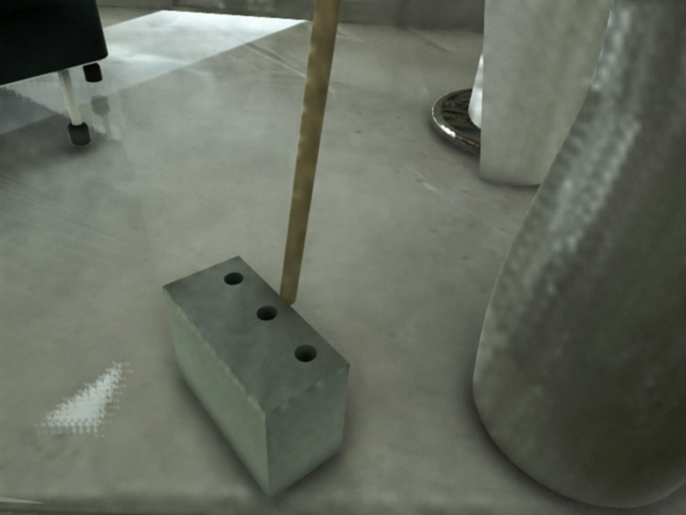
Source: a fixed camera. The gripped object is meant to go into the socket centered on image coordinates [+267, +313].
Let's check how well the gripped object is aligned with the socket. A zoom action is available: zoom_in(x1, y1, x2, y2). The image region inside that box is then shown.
zoom_in(230, 250, 330, 350)
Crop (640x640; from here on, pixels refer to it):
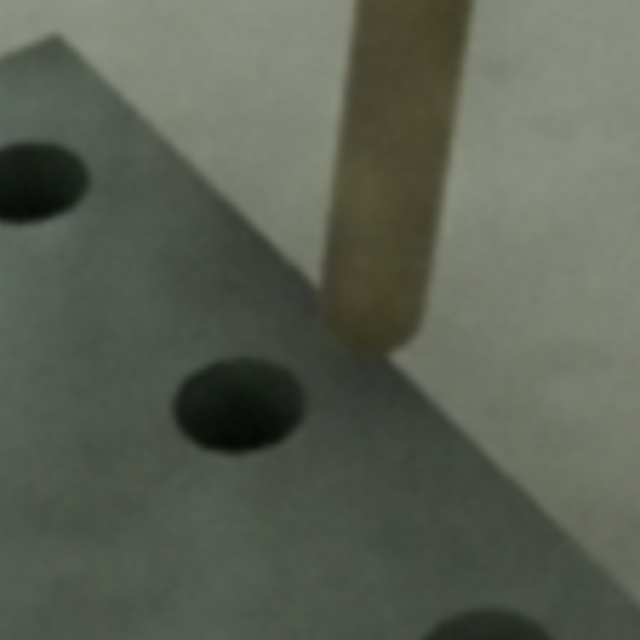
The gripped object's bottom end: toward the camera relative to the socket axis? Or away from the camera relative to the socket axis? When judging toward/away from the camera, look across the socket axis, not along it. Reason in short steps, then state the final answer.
Bottom at [370, 328], socket at [239, 404]
Gap along the axis ≈ 0.6 mm
Pushed straight in, it lands at [370, 337]
Its miss has a component of 62.3 px away from the camera
Scale that way ≈ 13.36 px/mm
Offset = 62.3 / 13.36 = 4.7 mm
=> Away
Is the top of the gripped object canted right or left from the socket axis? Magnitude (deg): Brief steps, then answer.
Bottom at [370, 328]
10 mm back along its center line: [389, 184]
If it were straight, that would be at [368, 183]
The difference has a component of 21.0 px right
At about 19.7 px/mm, that's 21.0 / 19.7 = 1.1 mm
Its top leans asin(1.1 / 10) = 6° that way, so its bottom points left
=> Right, 6°
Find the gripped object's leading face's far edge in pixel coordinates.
[368, 291]
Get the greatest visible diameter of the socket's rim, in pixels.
135 px
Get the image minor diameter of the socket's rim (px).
94 px
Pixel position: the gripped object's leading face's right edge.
[424, 330]
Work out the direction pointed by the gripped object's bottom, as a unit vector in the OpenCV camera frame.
[-0.17, 0.78, 0.60]
